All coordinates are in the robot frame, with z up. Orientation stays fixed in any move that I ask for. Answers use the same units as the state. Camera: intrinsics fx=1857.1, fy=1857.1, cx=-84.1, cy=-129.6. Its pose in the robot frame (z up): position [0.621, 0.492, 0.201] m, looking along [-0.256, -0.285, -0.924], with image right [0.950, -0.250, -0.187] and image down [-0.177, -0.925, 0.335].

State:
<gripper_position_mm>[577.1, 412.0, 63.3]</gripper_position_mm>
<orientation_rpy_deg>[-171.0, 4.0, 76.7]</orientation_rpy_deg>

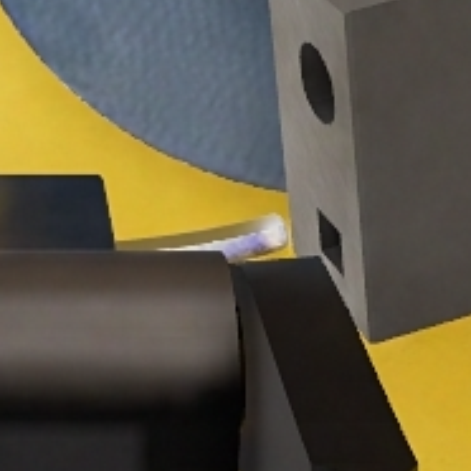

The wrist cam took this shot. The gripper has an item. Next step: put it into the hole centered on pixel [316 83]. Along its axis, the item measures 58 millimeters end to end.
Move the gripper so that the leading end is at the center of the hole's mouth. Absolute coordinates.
[581.6, 421.1, 53.2]
